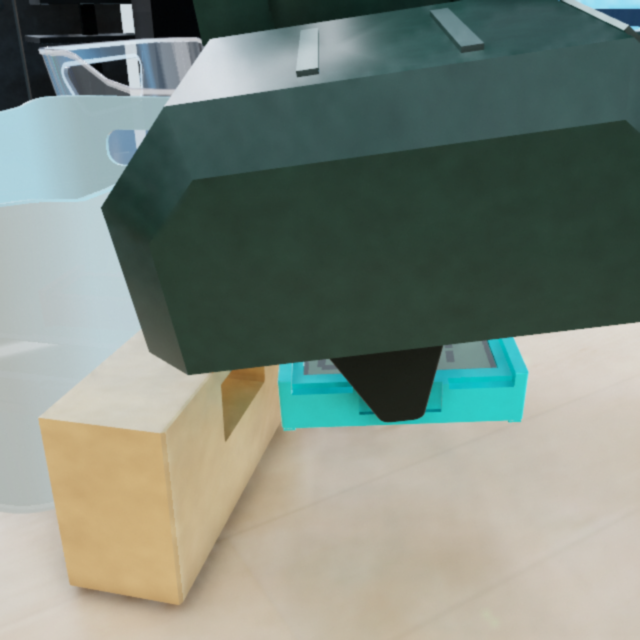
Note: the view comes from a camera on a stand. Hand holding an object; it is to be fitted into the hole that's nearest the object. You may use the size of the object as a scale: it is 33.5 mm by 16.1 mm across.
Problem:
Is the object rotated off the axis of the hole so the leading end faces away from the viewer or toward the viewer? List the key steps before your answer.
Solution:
If it were straight, the object would be seen about 75° from end-on
It's seen about 85° from end-on
Its back end leans 85 - 75 = 10° away from the viewer, so its leading end points toward the viewer
=> Toward
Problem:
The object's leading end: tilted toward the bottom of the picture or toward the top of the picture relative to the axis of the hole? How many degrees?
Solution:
8° down
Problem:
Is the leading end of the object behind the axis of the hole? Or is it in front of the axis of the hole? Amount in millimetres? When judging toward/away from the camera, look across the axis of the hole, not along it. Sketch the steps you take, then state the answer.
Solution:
Leading end at (282, 369), hole at (245, 382)
Gap along the axis ≈ 9.2 mm
Pushed straight in, it lands at (250, 365)
Its miss has a component of 3.7 px away from the viewer
Scale that way ≈ 1.1 px/mm
Offset = 3.7 / 1.1 = 3.4 mm
=> 3.4 mm behind
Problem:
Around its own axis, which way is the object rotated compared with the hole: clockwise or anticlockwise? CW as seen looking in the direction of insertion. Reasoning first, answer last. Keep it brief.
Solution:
Across its leading end, its midline runs from (280, 344) to (284, 392)
Matched to the hole, that would run from (280, 342) to (284, 395)
So it's rolled about 9° anticlockwise
=> Anticlockwise
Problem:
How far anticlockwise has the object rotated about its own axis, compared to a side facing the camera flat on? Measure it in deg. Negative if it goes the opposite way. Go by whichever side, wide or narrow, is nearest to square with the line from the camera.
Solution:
36
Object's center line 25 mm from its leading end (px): (373, 365)
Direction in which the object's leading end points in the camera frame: [-1.00, 0.04, 0.02]
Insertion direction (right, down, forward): [-0.97, -0.08, 0.21]
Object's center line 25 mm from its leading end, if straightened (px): (372, 378)
